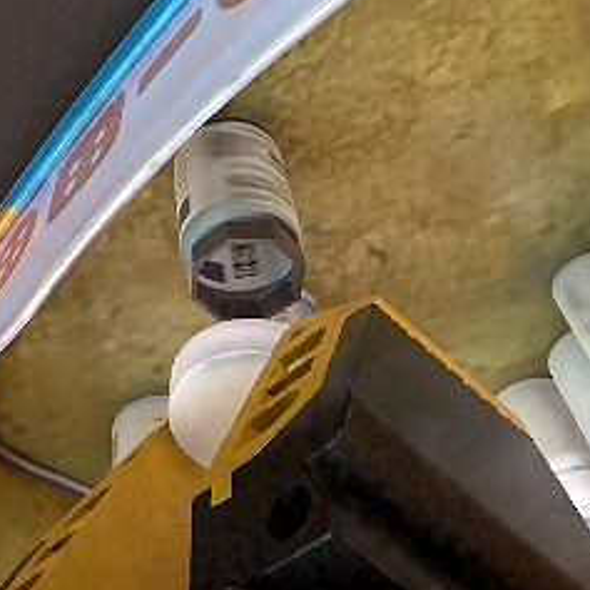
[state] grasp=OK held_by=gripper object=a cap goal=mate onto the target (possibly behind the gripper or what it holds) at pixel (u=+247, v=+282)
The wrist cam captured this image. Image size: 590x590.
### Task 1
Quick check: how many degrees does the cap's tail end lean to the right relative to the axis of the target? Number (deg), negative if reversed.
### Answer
-5

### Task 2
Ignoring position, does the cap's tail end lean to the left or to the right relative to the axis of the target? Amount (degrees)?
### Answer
5° left

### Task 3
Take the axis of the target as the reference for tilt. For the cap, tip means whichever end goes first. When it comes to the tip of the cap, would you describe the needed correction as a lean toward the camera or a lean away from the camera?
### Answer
Toward

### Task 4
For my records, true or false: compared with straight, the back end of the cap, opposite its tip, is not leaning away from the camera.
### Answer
True

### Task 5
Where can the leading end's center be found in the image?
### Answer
[252, 382]

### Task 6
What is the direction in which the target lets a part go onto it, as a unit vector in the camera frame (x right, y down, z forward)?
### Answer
[0.00, -0.57, 0.82]

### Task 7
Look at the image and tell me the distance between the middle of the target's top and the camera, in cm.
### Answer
19.6 cm

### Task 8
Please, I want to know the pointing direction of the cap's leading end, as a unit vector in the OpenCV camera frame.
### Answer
[0.11, -0.47, 0.87]

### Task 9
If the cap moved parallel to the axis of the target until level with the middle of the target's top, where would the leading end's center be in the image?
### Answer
[237, 282]
